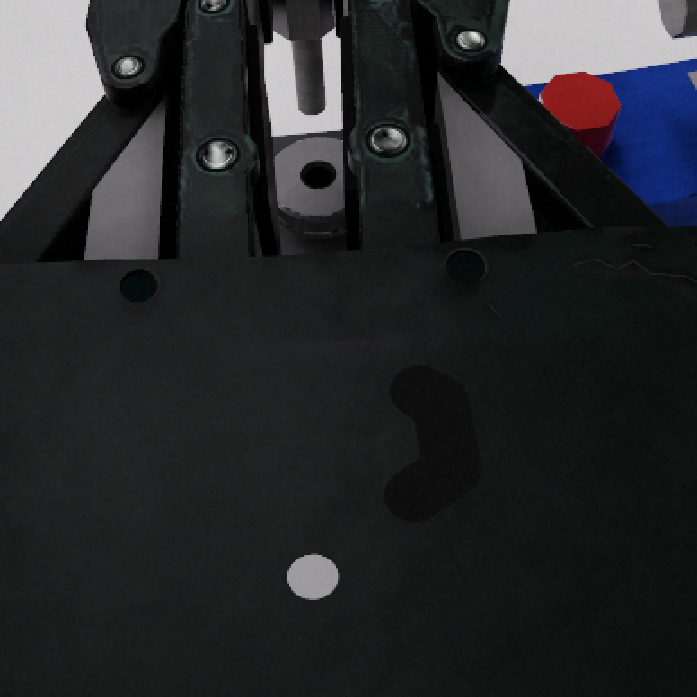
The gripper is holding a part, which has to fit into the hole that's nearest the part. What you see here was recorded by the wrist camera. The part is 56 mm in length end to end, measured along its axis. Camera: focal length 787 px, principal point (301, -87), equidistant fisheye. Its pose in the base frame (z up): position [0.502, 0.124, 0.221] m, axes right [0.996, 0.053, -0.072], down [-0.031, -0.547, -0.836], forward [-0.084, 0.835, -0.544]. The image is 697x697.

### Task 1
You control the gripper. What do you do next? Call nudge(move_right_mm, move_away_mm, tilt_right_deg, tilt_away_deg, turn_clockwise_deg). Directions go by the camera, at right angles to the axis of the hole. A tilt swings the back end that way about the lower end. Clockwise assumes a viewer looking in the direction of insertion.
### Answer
nudge(-0.1, 0.5, 0, 0, 0)
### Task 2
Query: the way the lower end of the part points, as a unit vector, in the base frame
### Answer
[0.00, 0.01, -1.00]
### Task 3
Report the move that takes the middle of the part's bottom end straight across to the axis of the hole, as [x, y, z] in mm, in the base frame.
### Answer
[-0.1, 0.5, 0.0]
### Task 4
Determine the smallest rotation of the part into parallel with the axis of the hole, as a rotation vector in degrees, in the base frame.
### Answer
[0, 0, 0]
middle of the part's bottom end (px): (312, 108)
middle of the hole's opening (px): (318, 174)
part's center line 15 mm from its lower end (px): (307, 57)
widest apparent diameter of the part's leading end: 28 px
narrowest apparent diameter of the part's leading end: 20 px
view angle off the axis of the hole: 38°
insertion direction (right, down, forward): [0.07, 0.84, 0.54]
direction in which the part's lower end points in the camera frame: [0.07, 0.83, 0.55]
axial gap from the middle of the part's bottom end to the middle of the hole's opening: 24 mm
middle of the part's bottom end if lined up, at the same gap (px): (311, 106)
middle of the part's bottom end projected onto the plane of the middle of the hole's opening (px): (318, 176)
